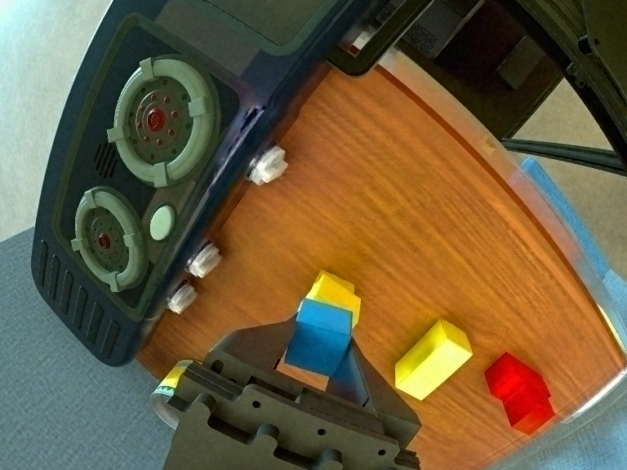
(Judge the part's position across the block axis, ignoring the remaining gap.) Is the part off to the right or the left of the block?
It's off to the left.

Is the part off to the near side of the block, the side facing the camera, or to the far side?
near

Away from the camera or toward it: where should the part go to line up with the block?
Away from it

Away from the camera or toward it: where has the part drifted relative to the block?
Toward it

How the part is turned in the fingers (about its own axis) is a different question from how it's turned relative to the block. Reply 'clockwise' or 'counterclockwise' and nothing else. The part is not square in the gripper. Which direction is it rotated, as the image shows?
counterclockwise

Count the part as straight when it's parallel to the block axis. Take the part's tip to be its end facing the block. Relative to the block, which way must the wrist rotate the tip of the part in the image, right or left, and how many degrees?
Right, 2 degrees

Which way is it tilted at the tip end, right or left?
left

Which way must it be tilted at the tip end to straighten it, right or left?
right

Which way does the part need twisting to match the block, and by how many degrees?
Clockwise, 19°

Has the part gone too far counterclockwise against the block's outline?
Yes

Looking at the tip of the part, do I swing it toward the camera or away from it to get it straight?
Toward

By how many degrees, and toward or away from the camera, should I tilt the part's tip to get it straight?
6 degrees, toward the camera.

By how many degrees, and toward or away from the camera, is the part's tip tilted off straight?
6 degrees, away from the camera.
